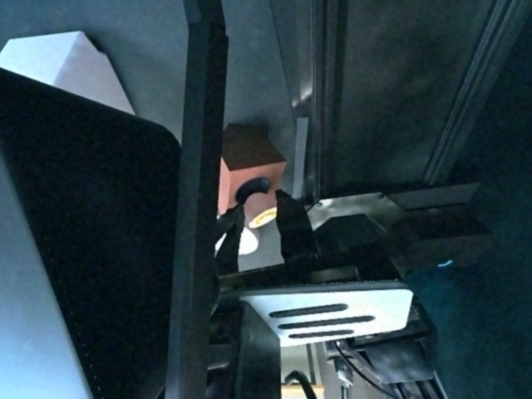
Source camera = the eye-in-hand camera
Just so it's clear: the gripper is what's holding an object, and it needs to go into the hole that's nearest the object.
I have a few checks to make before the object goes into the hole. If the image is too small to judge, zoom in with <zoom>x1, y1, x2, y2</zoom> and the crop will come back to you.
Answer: <zoom>220, 150, 320, 250</zoom>
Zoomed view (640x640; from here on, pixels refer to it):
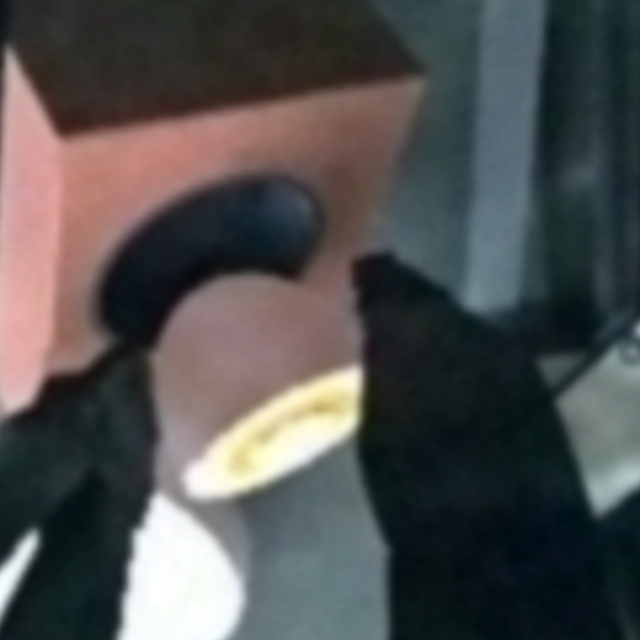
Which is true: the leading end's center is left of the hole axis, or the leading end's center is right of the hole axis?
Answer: left
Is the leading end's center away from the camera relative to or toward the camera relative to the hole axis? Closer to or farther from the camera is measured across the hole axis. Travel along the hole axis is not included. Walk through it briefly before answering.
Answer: Leading end at (206, 292), hole at (210, 269)
Gap along the axis ≈ 0.8 mm
Pushed straight in, it lands at (204, 289)
Its miss has a component of 13.8 px away from the camera
Scale that way ≈ 3.39 px/mm
Offset = 13.8 / 3.39 = 4.1 mm
Final answer: away
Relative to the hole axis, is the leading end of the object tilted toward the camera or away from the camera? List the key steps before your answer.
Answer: If it were straight, the object would be seen about 56° from end-on
It's seen about 65° from end-on
Its back end leans 65 - 56 = 9° away from the camera, so its leading end points toward the camera
Final answer: toward
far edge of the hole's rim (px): (242, 323)
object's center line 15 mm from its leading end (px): (248, 364)
